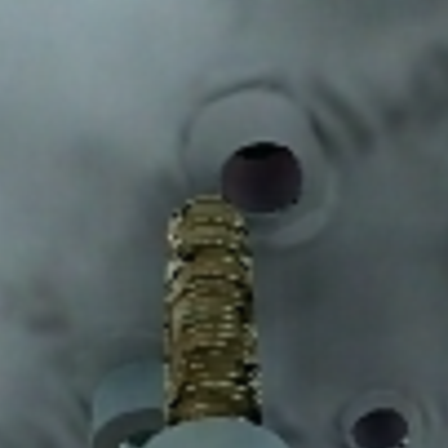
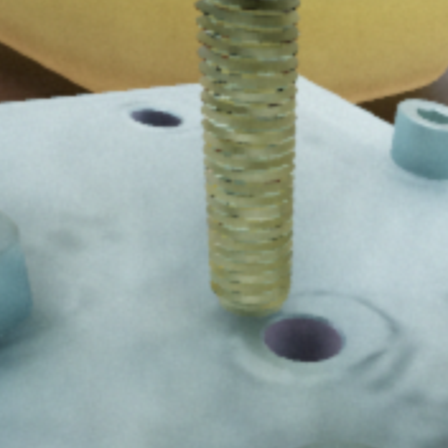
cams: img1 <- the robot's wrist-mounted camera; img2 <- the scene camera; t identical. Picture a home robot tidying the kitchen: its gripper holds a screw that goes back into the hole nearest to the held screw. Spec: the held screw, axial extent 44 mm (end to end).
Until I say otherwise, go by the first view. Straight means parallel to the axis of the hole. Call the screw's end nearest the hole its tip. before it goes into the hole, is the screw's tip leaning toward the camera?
yes
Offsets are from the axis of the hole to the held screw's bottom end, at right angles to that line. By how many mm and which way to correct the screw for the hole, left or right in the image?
5.5 mm right
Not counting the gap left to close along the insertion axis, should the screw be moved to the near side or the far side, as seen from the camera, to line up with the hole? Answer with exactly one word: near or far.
near
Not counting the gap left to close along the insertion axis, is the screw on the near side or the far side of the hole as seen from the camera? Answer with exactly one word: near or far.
far
